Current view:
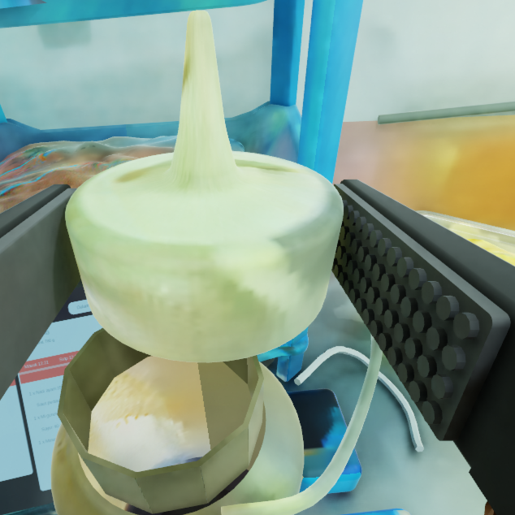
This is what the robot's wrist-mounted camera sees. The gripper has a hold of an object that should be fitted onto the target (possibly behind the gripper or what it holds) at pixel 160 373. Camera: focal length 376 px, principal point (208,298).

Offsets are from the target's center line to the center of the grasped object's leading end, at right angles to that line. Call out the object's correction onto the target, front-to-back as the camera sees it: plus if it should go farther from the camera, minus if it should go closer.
-14.1 mm
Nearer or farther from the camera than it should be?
farther
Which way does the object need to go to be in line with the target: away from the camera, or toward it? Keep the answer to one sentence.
It needs to go toward the camera.
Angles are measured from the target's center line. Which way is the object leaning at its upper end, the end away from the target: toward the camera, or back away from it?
Back away from it
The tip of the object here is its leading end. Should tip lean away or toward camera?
away
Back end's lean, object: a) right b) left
a
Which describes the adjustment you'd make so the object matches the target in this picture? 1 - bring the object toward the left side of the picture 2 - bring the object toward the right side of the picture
1
